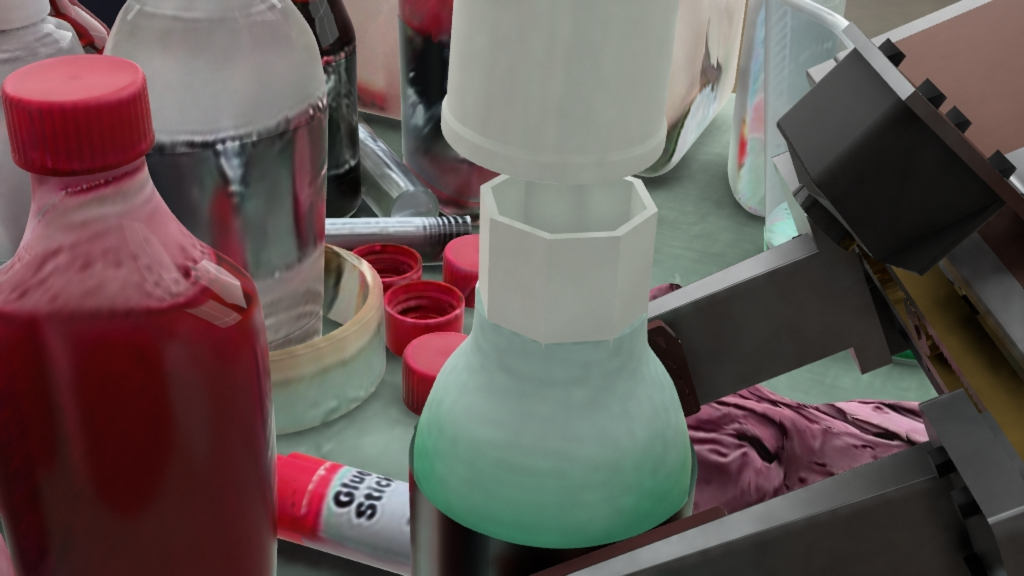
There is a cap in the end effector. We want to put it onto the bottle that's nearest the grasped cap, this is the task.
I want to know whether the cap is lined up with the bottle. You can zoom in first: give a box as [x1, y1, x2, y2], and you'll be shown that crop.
[410, 0, 780, 370]
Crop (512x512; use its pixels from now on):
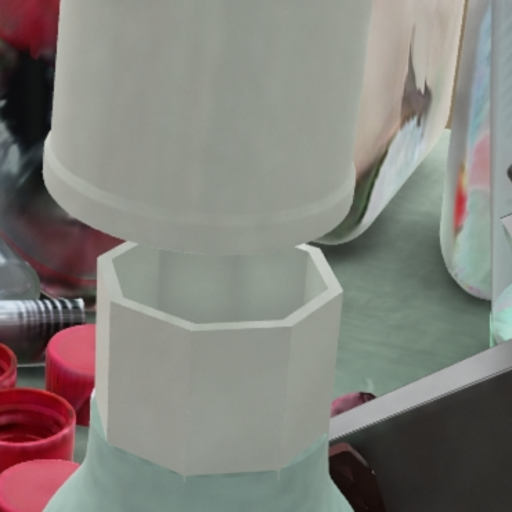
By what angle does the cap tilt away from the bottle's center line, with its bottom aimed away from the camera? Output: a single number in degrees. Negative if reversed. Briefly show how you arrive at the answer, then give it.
Bottom at [196, 192]
10 mm back along its center line: [206, 99]
If it were straight, that would be at [201, 98]
The difference has a component of 0.8 px closer to the camera
At about 3.63 px/mm, that's 0.8 / 3.63 = 0.2 mm
Its top leans asin(0.2 / 10) = 1° that way, so its bottom points farther from the camera
Answer: +1
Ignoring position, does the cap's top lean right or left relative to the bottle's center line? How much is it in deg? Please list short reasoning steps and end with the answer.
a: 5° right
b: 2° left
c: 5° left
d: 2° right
Bottom at [196, 192]
10 mm back along its center line: [206, 99]
If it were straight, that would be at [201, 98]
The difference has a component of 4.5 px right
At about 10.22 px/mm, that's 4.5 / 10.22 = 0.4 mm
Its top leans asin(0.4 / 10) = 2° that way, so its bottom points left
Answer: d
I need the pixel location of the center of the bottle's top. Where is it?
[219, 273]
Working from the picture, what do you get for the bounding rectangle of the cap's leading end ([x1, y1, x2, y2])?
[42, 131, 350, 265]
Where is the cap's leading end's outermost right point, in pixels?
[350, 207]
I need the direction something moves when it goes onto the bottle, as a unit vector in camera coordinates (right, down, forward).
[-0.03, 0.86, 0.51]
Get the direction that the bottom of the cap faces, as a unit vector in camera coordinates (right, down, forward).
[-0.08, 0.85, 0.53]
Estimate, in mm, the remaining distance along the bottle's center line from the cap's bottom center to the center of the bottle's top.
9.0 mm
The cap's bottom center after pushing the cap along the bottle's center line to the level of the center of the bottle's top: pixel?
[192, 272]
